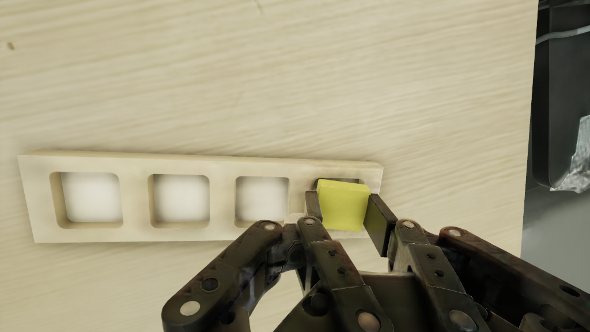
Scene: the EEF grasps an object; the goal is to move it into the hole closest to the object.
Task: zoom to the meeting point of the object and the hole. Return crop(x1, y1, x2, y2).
crop(280, 130, 400, 250)
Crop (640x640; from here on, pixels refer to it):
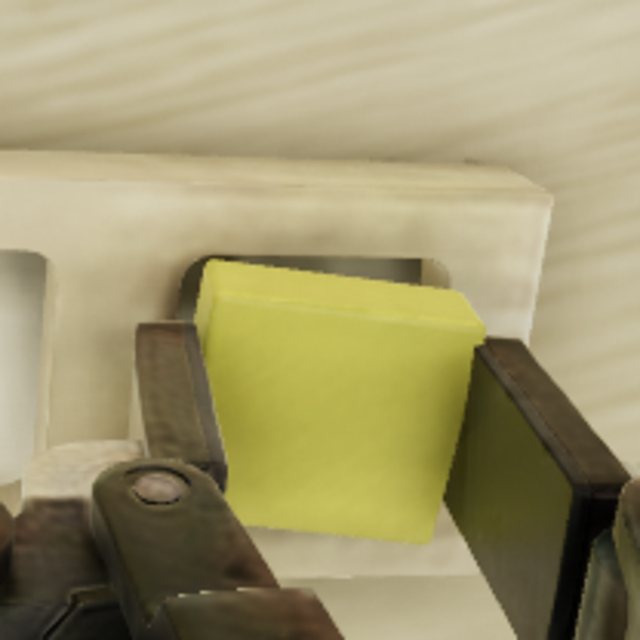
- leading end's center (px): (310, 382)
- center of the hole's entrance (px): (304, 390)
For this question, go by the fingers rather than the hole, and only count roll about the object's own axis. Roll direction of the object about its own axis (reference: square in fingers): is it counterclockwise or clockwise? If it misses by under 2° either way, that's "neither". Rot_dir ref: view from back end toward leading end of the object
clockwise
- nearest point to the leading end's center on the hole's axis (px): (319, 409)
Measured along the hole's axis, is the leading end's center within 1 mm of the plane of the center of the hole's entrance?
no
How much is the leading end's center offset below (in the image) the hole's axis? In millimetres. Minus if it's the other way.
-3.6
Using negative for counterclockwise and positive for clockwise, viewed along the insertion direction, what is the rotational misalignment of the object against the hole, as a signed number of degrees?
+4°
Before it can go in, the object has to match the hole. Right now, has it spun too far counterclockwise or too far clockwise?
clockwise
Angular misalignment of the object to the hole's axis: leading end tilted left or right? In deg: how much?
7° right
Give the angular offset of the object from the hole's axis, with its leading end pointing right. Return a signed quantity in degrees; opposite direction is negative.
7
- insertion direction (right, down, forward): [-0.15, -0.27, 0.95]
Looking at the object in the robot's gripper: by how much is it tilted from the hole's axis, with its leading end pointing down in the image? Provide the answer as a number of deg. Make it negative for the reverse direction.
-3
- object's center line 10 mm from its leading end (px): (326, 421)
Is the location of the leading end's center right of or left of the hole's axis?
left
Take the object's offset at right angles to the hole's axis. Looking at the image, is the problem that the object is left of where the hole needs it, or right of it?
It's left of it.
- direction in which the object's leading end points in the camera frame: [-0.03, -0.32, 0.95]
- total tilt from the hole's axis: 8°
